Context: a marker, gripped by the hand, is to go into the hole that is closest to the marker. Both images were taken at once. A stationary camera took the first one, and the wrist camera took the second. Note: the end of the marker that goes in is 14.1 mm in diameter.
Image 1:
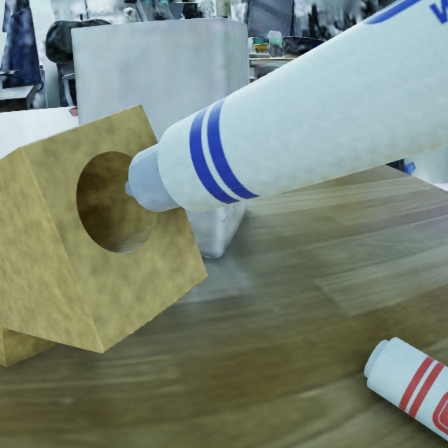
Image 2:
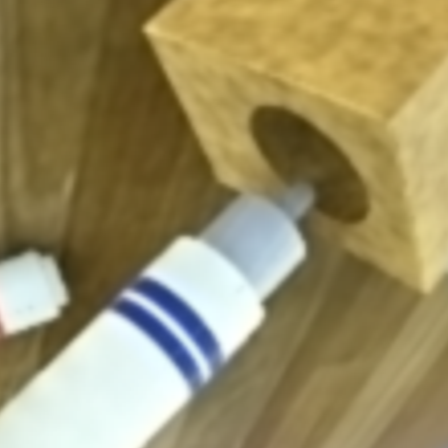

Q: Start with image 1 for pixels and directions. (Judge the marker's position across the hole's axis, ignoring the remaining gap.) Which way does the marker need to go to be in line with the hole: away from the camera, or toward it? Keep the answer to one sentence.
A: It needs to go toward the camera.

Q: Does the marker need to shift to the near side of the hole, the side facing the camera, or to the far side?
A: near

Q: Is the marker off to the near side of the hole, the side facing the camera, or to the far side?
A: far

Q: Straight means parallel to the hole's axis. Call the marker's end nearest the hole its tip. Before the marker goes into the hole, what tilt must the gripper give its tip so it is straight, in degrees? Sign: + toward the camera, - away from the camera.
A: +3°

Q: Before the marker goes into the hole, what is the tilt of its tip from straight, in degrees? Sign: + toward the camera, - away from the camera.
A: -3°

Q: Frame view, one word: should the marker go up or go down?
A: down
